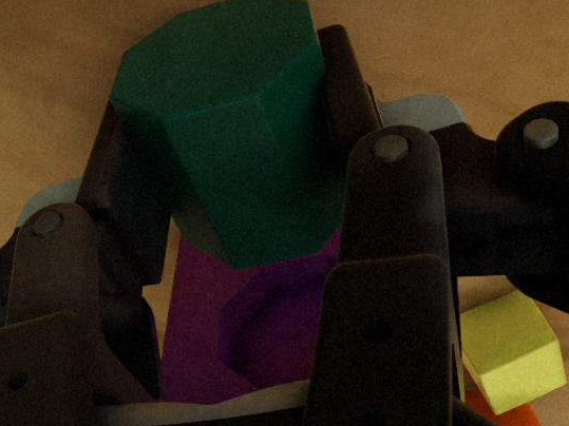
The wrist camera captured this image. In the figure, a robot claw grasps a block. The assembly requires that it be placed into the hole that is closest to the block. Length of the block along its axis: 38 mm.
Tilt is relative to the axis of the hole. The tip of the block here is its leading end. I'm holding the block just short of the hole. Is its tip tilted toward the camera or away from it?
Away from the camera.
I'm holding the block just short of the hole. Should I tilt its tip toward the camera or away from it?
Toward the camera.
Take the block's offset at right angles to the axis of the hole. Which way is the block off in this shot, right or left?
It's off to the right.
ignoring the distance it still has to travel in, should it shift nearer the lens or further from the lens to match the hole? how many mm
nearer the lens, 8.8 mm
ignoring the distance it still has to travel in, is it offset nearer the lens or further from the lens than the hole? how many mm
further from the lens, 8.8 mm
